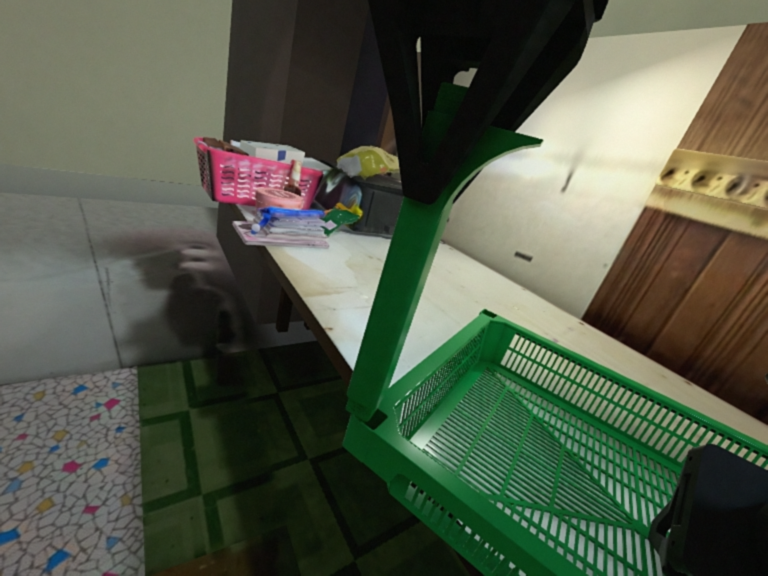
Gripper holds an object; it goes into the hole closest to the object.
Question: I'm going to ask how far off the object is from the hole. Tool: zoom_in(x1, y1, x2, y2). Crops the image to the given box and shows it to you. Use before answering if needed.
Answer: zoom_in(310, 330, 420, 440)
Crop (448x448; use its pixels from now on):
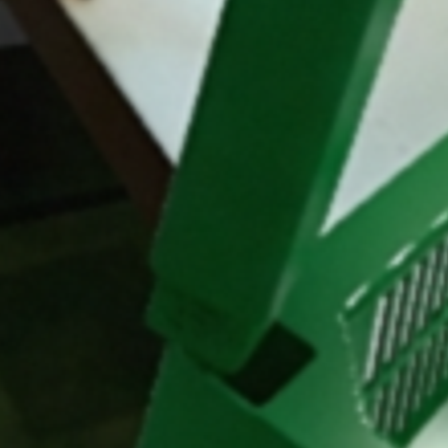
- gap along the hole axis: 4.8 mm
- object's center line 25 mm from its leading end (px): (254, 186)

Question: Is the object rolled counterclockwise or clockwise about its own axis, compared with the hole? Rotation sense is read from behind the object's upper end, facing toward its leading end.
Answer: counterclockwise

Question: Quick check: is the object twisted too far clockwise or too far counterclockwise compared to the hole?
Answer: counterclockwise
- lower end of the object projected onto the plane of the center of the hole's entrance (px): (204, 342)
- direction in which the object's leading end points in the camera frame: [-0.26, 0.88, 0.38]

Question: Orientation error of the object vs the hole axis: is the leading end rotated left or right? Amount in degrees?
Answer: 0°
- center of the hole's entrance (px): (247, 348)

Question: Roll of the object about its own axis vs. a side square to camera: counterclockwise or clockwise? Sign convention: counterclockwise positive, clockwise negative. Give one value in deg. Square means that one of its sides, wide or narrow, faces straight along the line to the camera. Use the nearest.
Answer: -15
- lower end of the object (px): (211, 318)
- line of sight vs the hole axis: 47°
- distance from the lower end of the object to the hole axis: 6.7 mm
